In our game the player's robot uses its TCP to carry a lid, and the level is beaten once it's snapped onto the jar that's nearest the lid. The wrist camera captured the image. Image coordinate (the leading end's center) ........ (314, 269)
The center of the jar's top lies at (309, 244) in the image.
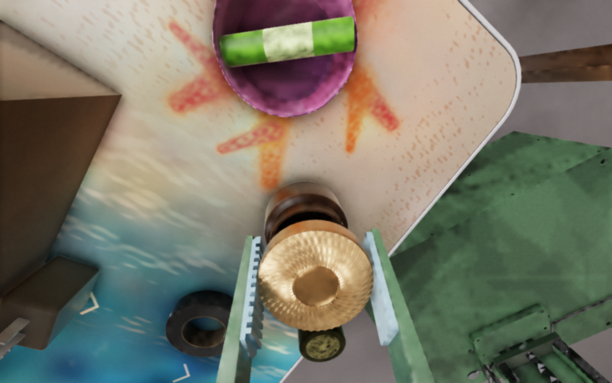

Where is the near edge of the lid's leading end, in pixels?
(305, 220)
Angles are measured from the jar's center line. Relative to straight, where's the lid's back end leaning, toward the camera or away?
It's leaning toward the camera.
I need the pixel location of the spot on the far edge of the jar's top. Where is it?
(315, 275)
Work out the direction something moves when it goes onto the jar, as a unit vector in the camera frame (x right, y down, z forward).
[-0.10, -0.38, 0.92]
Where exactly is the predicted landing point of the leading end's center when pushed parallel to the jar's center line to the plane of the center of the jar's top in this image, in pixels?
(309, 244)
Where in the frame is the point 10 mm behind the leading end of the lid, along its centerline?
(315, 281)
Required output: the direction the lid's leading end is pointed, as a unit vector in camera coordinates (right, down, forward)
[-0.02, -0.27, 0.96]
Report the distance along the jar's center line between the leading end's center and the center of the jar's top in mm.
22.2 mm
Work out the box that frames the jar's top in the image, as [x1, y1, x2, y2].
[269, 209, 347, 276]
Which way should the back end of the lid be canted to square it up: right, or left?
It should be canted right.
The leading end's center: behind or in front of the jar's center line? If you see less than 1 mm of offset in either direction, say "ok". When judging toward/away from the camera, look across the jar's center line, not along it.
ok
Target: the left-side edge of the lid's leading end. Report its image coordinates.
(261, 278)
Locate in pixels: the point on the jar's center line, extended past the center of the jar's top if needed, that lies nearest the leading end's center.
(314, 269)
